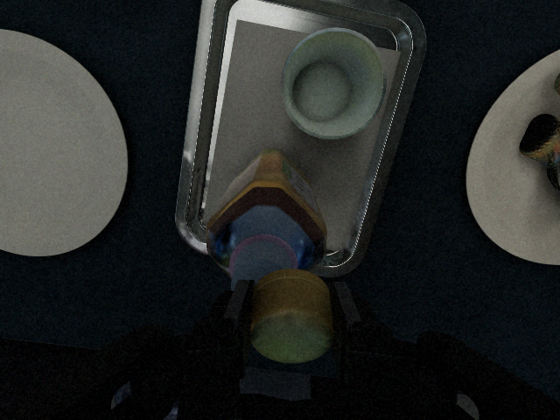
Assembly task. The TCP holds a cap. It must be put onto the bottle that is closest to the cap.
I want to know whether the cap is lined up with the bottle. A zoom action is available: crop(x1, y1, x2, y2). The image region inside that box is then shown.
crop(180, 200, 380, 400)
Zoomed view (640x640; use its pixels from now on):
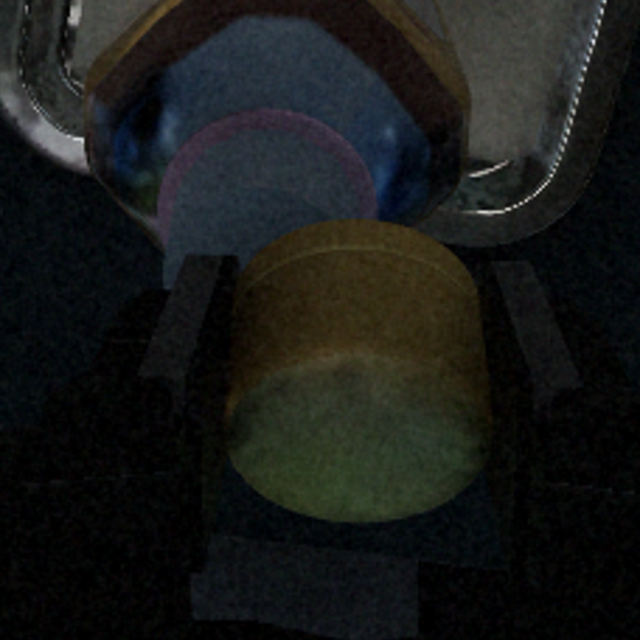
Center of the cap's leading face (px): (355, 309)
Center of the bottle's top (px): (260, 277)
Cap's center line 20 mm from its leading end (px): (356, 438)
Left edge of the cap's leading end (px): (232, 303)
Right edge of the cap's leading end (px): (478, 314)
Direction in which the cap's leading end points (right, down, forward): [0.02, -0.55, 0.84]
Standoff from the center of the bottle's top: 8.9 mm
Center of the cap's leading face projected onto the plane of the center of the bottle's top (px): (354, 276)

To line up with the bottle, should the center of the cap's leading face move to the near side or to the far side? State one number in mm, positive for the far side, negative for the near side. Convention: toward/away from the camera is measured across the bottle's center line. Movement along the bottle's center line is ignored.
1.0

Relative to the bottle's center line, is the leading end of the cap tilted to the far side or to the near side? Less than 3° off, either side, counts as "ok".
Near side
